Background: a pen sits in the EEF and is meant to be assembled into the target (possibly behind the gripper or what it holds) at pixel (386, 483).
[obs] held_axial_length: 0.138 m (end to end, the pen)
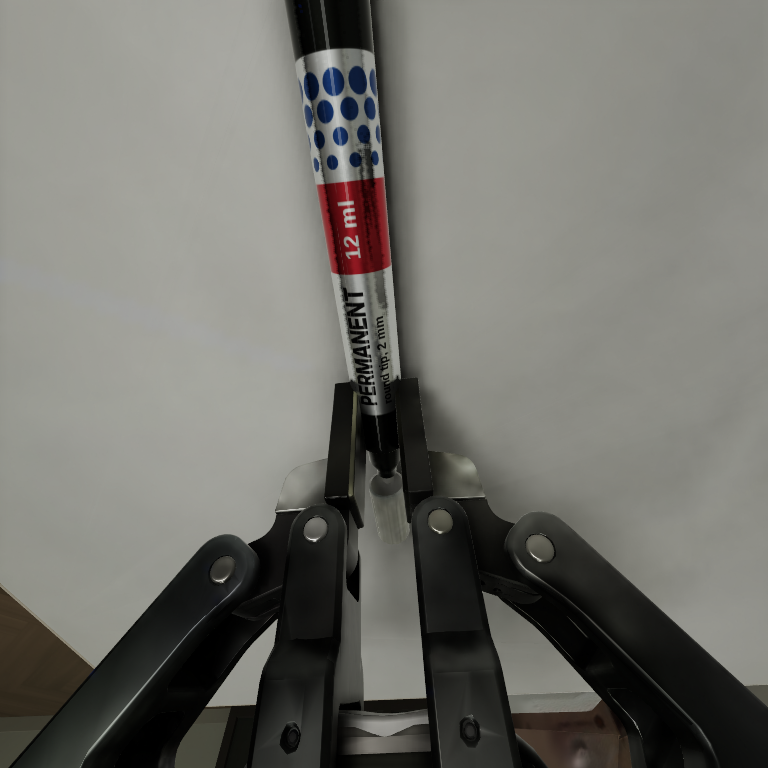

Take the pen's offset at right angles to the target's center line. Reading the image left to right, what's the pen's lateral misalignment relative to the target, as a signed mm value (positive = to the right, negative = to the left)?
+0.7 mm
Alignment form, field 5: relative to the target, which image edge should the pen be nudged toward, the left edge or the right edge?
Left edge
